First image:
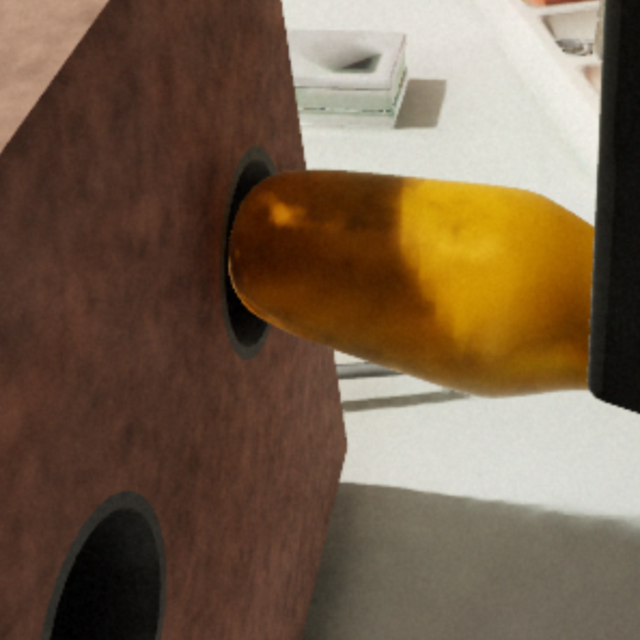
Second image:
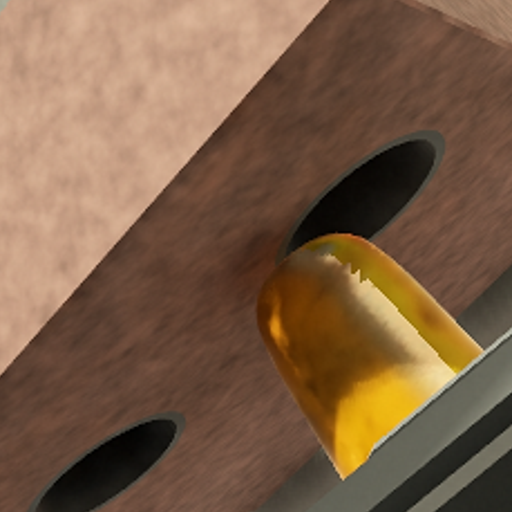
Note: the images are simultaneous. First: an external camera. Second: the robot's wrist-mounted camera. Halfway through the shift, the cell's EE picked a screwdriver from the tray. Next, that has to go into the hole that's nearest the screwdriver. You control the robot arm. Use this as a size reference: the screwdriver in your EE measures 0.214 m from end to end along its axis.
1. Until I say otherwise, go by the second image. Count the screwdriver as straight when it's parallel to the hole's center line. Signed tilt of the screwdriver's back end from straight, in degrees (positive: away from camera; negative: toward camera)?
+9°
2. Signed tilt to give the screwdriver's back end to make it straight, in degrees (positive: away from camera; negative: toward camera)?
-9°
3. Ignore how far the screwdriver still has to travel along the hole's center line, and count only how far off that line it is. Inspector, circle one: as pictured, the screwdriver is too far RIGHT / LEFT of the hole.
Left
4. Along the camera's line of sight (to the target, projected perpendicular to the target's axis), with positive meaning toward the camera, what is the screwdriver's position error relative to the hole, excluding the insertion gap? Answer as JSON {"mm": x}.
{"mm": 6.9}
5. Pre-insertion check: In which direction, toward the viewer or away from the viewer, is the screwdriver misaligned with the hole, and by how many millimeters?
Toward the viewer, 6.9 mm
